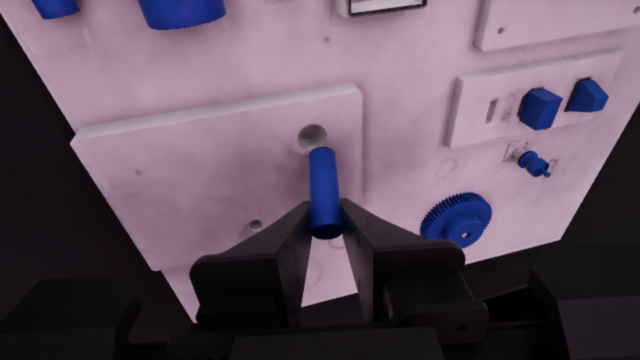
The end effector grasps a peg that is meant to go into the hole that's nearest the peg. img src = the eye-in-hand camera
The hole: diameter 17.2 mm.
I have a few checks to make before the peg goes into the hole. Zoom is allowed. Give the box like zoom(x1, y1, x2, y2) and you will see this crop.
zoom(270, 100, 420, 250)
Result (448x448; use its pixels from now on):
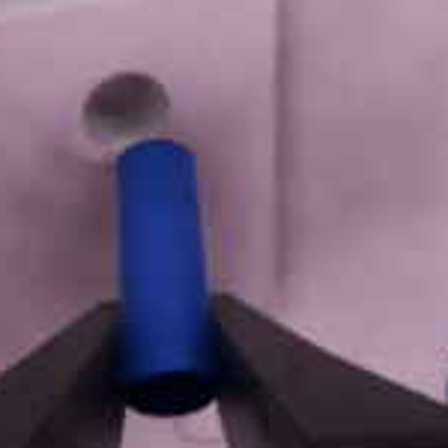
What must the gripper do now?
Tilt the peg's back end 15° to the right and 11° nearer to the camera, pivoting on its leading end. Shift the peg 1.1 mm to the left and 9.3 mm nearer to the camera. Then guide it straight in.
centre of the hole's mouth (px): (126, 112)
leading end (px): (155, 166)
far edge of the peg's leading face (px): (168, 190)
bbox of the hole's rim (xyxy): [82, 72, 169, 150]
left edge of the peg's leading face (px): (116, 174)
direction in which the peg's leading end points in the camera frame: [-0.04, -0.80, 0.61]
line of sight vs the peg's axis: 49°
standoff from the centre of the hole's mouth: 7.1 mm
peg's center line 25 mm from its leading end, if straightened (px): (189, 243)
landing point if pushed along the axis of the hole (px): (147, 146)
